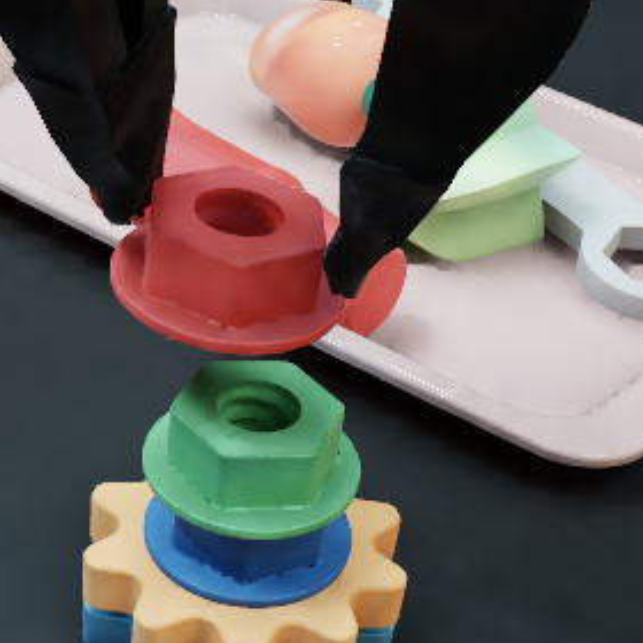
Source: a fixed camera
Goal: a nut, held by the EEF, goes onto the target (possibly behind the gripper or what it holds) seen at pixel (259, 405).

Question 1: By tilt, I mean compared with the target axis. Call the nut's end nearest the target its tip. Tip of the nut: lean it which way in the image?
Right
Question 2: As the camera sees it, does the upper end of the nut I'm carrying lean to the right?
Yes
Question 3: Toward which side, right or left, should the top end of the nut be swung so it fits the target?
left
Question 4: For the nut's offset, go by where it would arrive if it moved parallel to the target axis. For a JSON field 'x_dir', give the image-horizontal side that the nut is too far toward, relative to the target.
left
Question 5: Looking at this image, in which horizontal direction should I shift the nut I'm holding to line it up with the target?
To the right.
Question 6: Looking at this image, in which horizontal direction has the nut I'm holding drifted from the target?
To the left.
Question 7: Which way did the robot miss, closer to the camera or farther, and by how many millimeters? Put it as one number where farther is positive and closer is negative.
+4 mm
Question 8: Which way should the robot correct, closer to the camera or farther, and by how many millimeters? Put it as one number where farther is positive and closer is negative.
-4 mm
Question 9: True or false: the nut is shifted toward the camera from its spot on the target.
False
